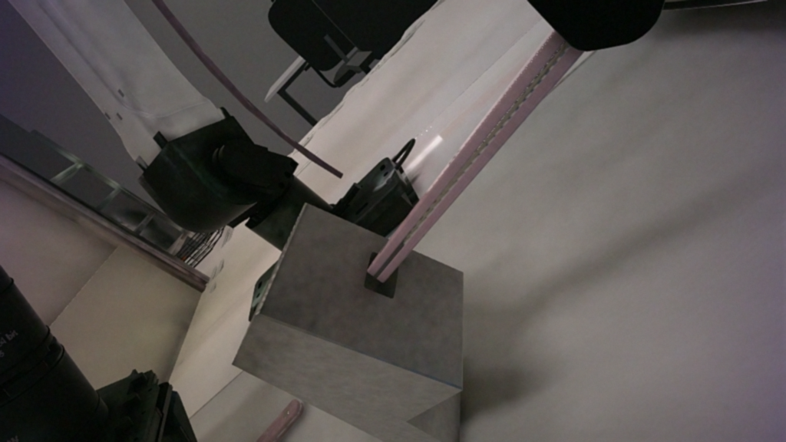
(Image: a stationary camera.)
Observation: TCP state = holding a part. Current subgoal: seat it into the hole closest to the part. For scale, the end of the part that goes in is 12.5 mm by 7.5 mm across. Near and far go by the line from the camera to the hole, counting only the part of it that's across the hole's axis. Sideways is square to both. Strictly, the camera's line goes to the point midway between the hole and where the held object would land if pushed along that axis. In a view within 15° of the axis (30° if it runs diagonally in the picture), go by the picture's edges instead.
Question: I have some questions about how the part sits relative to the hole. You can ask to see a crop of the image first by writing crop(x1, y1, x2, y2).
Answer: crop(280, 170, 440, 330)
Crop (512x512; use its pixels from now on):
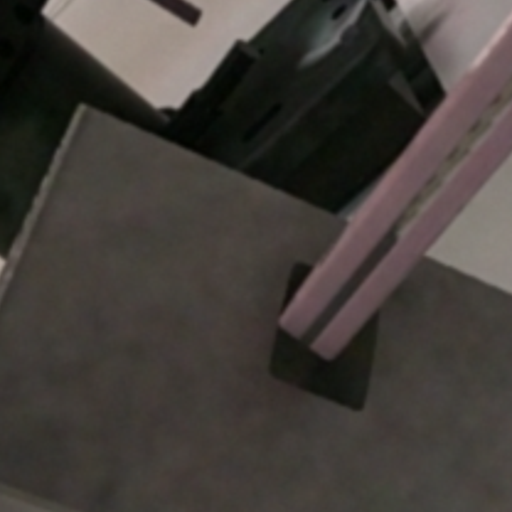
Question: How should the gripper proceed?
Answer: Roll the part 16 degrees counterclockwise, as seen from its tail end. Move the part 2.0 mm right. Then guide it straight in.
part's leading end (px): (314, 323)
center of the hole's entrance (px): (327, 333)
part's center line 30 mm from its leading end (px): (440, 170)
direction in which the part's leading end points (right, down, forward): [-0.44, 0.59, 0.68]
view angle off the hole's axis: 41 degrees
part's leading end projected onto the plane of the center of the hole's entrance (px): (313, 324)
